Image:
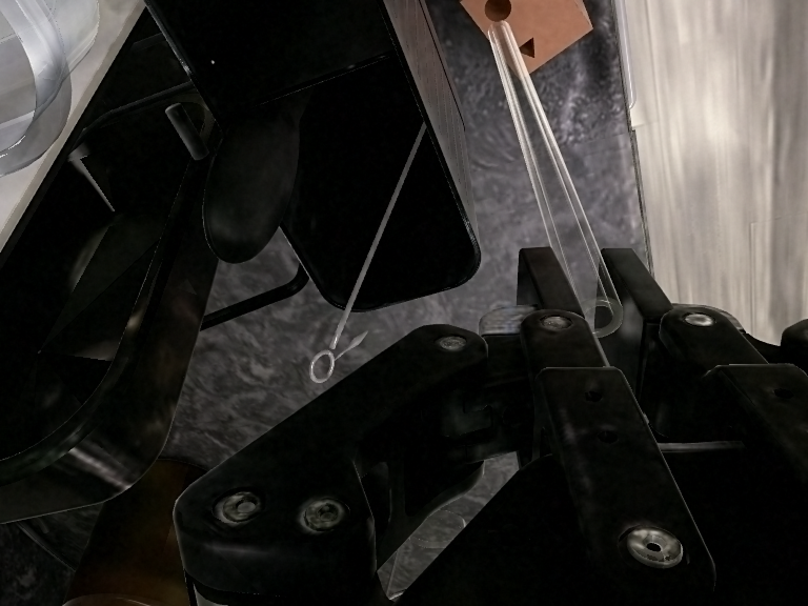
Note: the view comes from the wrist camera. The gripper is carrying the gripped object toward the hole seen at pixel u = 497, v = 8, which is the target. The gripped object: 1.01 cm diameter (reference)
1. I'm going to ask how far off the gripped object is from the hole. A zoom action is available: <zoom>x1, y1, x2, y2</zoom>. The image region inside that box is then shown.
<zoom>430, 0, 550, 120</zoom>
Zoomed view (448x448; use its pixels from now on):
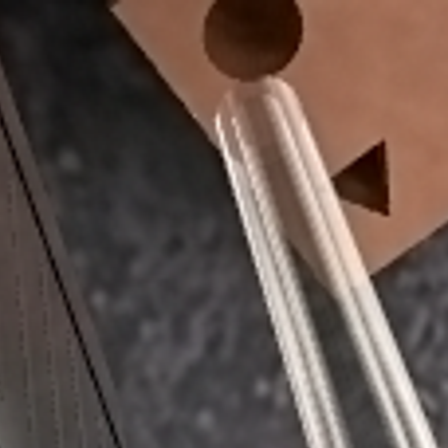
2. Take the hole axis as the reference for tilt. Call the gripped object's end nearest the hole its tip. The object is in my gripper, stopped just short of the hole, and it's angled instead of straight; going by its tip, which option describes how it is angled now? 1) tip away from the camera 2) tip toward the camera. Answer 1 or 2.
1
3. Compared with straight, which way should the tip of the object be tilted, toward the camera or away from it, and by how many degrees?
Toward the camera, 7°
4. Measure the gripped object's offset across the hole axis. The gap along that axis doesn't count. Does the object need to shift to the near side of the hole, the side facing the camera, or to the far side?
near
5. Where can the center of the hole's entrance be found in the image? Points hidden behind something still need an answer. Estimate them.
(252, 32)
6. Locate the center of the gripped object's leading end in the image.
(259, 121)
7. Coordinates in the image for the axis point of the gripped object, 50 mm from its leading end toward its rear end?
(306, 258)
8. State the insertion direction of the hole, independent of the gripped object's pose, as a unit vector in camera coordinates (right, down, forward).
[0.04, -0.68, 0.73]
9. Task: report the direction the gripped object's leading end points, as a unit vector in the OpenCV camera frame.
[0.01, -0.58, 0.82]
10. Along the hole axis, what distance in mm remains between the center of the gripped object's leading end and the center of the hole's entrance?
0.8 mm
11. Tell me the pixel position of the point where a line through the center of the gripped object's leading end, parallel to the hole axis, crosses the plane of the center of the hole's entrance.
(258, 118)
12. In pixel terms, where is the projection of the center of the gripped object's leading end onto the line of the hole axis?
(253, 34)
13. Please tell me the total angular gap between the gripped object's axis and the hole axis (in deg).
8 degrees
